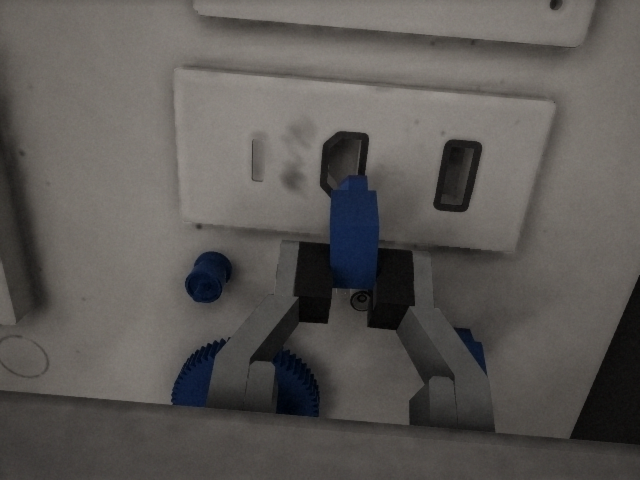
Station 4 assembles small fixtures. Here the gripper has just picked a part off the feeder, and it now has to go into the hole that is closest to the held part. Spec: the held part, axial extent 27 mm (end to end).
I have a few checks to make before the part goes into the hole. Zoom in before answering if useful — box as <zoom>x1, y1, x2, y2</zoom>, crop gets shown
<zoom>280, 120, 450, 290</zoom>
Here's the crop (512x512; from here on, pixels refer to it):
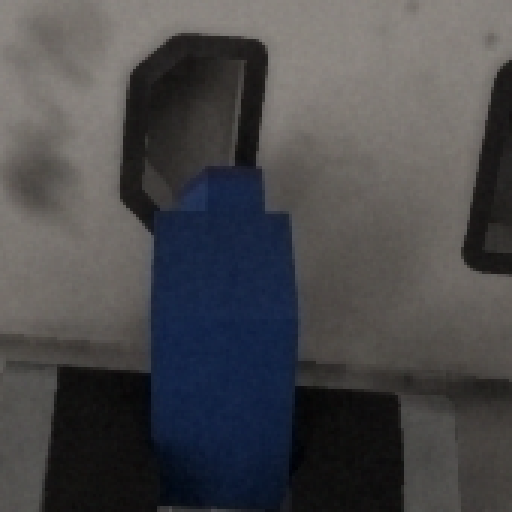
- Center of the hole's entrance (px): (191, 142)
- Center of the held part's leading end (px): (219, 243)
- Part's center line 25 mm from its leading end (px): (220, 404)
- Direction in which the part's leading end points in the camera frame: [0.05, -0.62, 0.79]
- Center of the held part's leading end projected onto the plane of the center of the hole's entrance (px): (217, 198)

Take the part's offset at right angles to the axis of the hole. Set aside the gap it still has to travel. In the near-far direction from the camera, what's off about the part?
It's too far from the camera.

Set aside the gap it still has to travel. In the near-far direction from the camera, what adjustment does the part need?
Move it nearer the camera.

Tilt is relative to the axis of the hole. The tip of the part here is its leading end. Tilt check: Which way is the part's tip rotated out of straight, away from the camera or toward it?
The tip is rotated 13.1° toward the camera.

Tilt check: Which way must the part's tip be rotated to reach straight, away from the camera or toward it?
The tip must be rotated 13.1° away from the camera.
